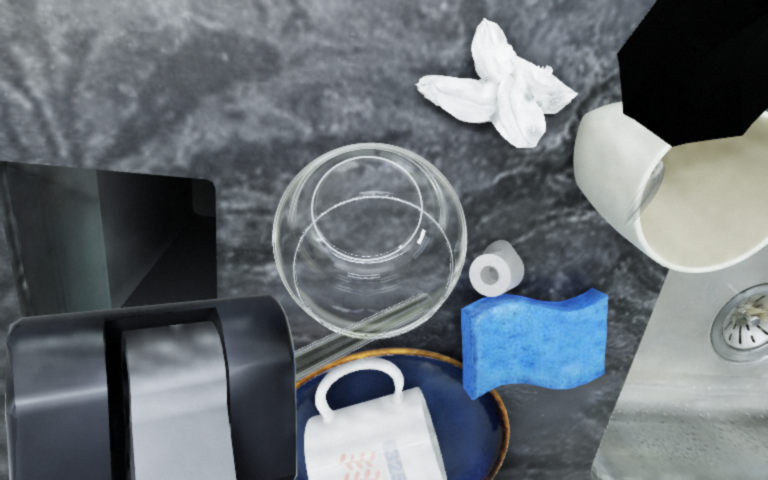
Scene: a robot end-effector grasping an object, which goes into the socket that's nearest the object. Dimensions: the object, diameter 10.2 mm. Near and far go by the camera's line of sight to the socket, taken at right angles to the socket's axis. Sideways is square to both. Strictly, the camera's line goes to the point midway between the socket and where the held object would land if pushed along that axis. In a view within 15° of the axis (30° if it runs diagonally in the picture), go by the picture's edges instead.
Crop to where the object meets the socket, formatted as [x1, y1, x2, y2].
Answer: [380, 200, 520, 340]
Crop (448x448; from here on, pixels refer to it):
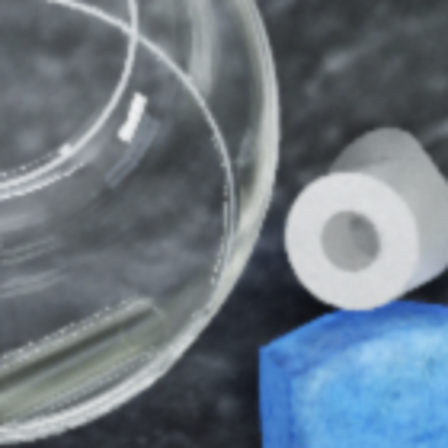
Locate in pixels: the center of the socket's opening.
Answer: [350, 241]
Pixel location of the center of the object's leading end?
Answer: [144, 325]
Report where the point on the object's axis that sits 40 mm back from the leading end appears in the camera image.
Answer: [23, 385]
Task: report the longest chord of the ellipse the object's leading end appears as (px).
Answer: 61 px
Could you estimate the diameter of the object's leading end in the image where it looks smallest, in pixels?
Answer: 52 px
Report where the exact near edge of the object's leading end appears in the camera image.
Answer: [168, 315]
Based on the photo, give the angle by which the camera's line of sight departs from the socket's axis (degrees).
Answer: 22.2°
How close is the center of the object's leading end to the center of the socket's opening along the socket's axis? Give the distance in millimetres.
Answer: 94.4 mm
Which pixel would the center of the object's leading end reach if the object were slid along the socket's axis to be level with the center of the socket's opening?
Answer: [342, 243]
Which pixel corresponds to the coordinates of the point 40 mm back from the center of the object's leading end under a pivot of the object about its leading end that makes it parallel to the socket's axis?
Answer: [20, 376]
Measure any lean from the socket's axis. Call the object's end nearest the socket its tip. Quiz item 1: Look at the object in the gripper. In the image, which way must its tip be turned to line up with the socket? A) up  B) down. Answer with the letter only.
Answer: B
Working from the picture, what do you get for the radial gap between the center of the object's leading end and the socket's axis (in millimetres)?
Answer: 1.8 mm
